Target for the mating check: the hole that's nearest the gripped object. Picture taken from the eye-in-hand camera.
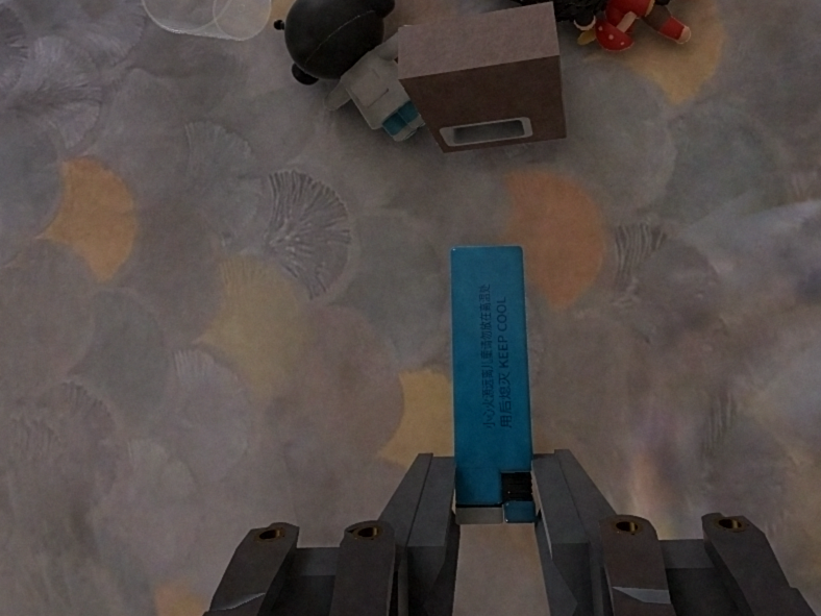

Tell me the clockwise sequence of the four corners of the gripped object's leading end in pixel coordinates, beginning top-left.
[449, 246], [523, 244], [520, 246], [451, 248]

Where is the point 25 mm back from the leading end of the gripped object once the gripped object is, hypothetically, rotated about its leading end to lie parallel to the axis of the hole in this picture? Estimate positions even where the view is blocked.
[490, 326]

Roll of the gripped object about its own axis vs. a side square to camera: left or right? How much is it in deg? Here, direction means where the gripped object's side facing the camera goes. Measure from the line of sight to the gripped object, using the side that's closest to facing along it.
0°

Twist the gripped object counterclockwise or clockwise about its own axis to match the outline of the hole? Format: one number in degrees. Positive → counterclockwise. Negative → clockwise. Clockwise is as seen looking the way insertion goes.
9

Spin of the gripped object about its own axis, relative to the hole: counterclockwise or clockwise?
clockwise

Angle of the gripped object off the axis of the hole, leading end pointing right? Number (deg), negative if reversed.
1

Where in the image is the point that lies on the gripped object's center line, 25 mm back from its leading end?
[489, 326]

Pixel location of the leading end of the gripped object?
[486, 246]

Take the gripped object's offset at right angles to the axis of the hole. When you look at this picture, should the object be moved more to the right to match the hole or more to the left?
right

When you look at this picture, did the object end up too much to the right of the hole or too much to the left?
left

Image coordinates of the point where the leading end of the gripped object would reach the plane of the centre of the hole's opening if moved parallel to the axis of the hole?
[480, 147]

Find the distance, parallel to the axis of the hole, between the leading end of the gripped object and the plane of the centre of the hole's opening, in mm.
35.6 mm

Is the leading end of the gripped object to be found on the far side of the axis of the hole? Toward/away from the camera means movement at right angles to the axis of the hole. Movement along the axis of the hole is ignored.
yes

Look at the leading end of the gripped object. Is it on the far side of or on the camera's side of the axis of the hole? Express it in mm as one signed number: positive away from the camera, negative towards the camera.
11.9

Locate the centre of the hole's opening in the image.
[486, 132]

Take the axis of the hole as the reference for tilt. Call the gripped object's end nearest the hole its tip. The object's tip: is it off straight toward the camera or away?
Toward, by 12°.
